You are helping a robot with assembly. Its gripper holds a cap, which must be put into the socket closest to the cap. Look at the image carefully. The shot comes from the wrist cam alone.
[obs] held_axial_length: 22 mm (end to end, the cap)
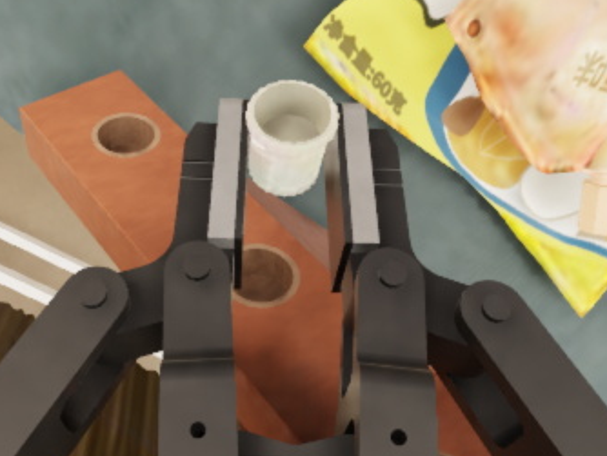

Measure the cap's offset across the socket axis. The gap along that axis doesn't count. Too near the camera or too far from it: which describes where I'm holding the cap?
Too far from it.
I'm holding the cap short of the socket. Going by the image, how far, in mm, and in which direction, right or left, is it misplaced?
3.0 mm, right
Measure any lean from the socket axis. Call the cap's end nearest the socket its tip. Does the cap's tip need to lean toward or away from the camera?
It needs to lean toward the camera.
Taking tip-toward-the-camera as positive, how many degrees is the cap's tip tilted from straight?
-10 degrees
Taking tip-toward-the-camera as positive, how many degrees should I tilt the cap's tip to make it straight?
10 degrees
